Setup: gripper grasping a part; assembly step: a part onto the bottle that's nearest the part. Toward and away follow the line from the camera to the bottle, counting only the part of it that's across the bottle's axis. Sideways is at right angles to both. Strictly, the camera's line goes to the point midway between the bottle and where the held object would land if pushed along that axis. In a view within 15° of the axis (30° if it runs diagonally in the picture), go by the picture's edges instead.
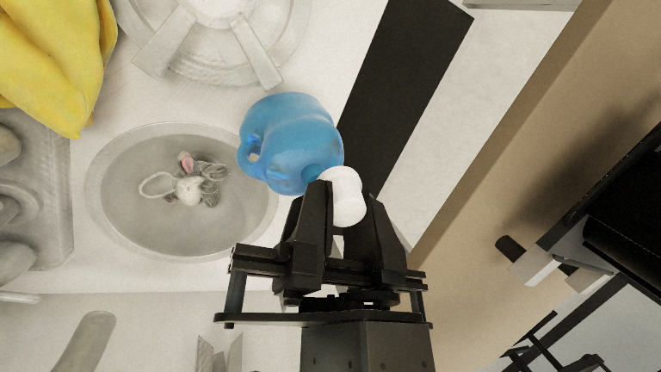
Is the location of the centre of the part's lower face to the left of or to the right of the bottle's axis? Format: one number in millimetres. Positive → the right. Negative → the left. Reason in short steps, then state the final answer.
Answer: Leading end at (337, 184), bottle at (318, 186)
Gap along the axis ≈ 2.3 mm
Pushed straight on, it lands at (335, 181)
Its miss has a component of 16.8 px to the right
Scale that way ≈ 1.79 px/mm
Offset = 16.8 / 1.79 = 9.4 mm
So: 9.4
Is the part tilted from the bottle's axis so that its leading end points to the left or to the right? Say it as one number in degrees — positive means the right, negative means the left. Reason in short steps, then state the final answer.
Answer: Leading end at (337, 184)
20 mm back along its center line: (345, 209)
If it were straight, that would be at (350, 205)
The difference has a component of 6.1 px to the left
At about 2.01 px/mm, that's 6.1 / 2.01 = 3.0 mm
Its rear end leans asin(3.0 / 20) = 9° that way, so its leading end points to the right
So: 9
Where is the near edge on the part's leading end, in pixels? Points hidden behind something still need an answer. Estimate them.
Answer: (328, 167)
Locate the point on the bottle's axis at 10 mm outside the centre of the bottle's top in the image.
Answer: (324, 196)
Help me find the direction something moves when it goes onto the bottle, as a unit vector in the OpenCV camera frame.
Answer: [-0.31, -0.54, 0.78]
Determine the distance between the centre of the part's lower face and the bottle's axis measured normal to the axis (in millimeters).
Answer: 10.0
